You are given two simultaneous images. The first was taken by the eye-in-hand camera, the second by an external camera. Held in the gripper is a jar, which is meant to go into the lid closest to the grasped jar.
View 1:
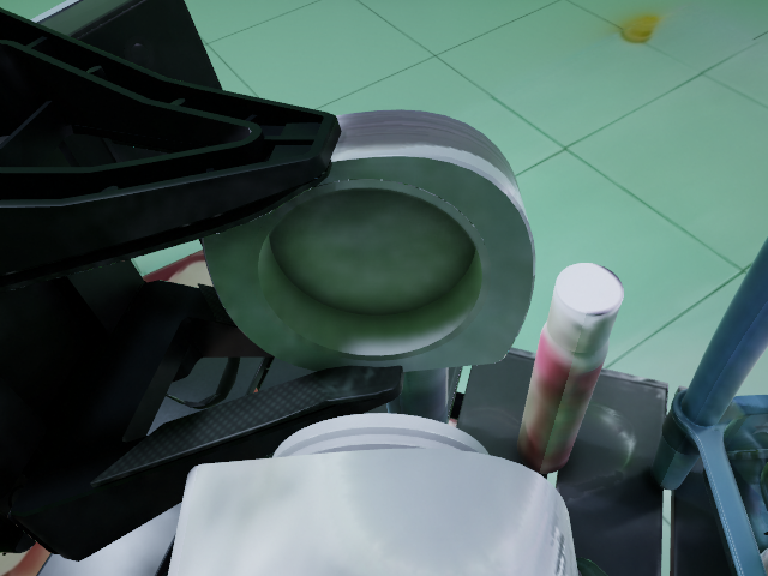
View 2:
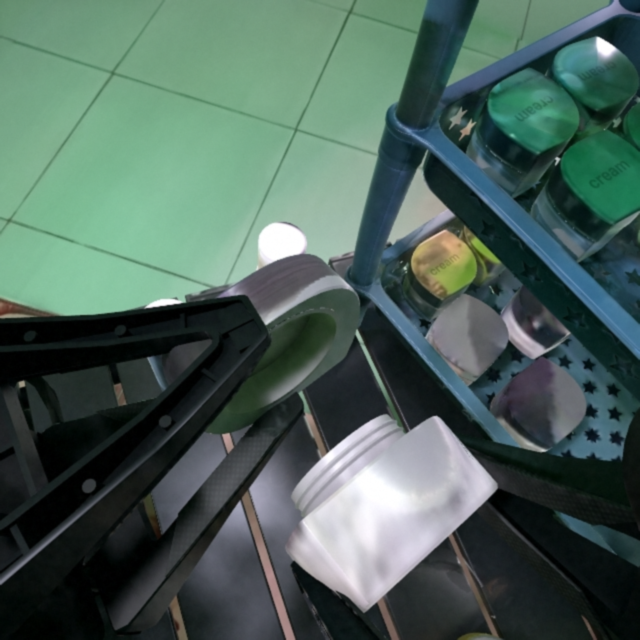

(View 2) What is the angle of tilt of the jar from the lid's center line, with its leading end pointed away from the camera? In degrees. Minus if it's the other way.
-3
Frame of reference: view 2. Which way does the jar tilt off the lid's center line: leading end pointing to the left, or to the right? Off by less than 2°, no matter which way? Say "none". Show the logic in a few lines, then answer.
Leading end at (341, 457)
30 mm back along its center line: (414, 546)
If it were straight, that would be at (414, 546)
The difference has a component of 0.1 px to the right
At about 3.86 px/mm, that's 0.1 / 3.86 = 0.0 mm
Its rear end leans asin(0.0 / 30) = 0° that way
=> none
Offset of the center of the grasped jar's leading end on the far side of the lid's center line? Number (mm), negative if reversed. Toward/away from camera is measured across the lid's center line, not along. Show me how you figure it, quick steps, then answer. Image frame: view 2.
View 2: leading end at (341, 457), lid at (282, 365)
View 1: leading end at (381, 474), lid at (369, 282)
Let g be the gap along the axis, d the offset away from view 2's camera, and s the offset to the right in view 2
s ≈ -3.4 mm
In view 2 it looks 30.5 mm out along the axis: 0.92 g + 0.4 d = 30.5
In view 1 it looks 30.8 mm out along the axis: 0.67 g + 0.68 d - 0.28 s = 30.8
Solving: g = 24.6 mm, d = 19.6 mm
=> 19.6
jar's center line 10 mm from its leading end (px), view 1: (381, 535)
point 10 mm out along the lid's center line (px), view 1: (367, 324)
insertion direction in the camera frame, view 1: [0.03, -0.68, 0.73]
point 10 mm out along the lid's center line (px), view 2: (304, 392)
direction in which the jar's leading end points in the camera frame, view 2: [-0.62, -0.69, 0.36]
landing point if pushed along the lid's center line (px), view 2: (289, 392)
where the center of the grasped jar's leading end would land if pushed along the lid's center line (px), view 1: (386, 356)
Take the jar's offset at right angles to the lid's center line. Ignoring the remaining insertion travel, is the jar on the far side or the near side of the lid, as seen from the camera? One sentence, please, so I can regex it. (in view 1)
It is on the far side.
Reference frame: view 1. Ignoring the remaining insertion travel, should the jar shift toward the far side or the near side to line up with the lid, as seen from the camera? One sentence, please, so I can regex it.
It should shift toward the near side.
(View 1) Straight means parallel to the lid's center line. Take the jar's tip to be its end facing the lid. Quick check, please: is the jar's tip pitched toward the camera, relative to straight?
Yes
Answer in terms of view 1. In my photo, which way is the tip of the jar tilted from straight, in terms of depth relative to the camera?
Toward the camera
